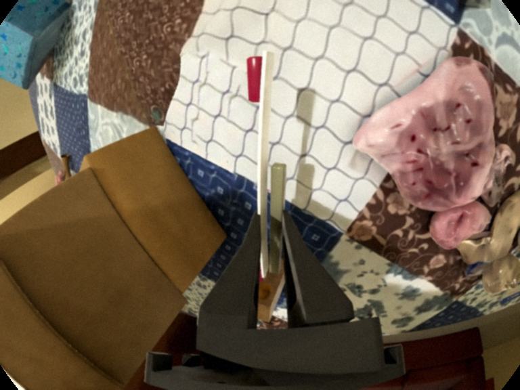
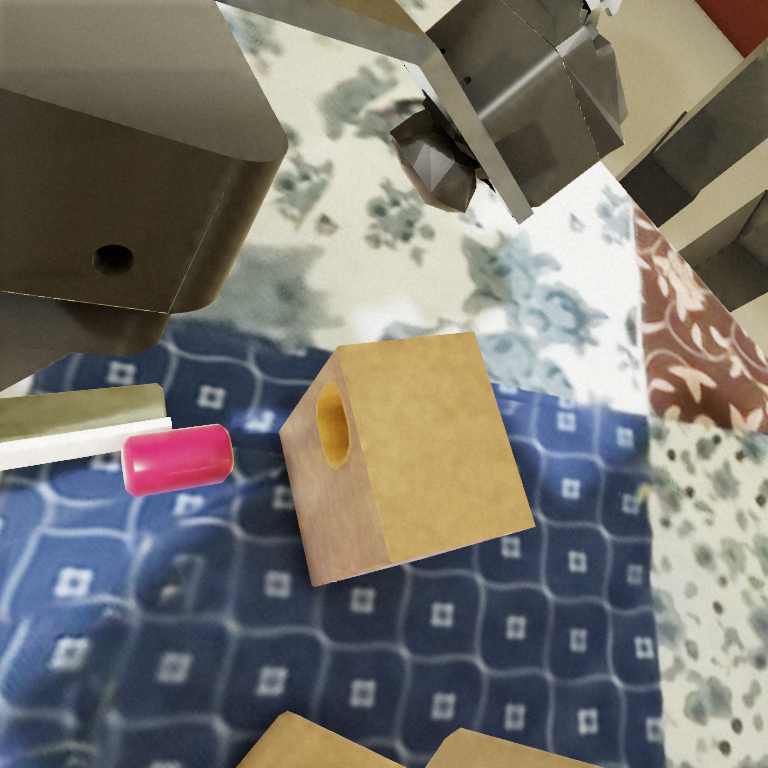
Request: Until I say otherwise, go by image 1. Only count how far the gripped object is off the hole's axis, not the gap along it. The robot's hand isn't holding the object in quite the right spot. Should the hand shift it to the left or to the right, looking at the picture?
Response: It should shift it to the right.
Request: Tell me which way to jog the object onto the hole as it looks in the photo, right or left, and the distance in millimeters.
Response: Right, 2.8 millimeters
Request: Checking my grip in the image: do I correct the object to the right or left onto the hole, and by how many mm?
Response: Right, 2.8 mm
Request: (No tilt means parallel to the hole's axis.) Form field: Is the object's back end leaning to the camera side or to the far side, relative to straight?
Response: The back end leans 3.5° to the camera side.
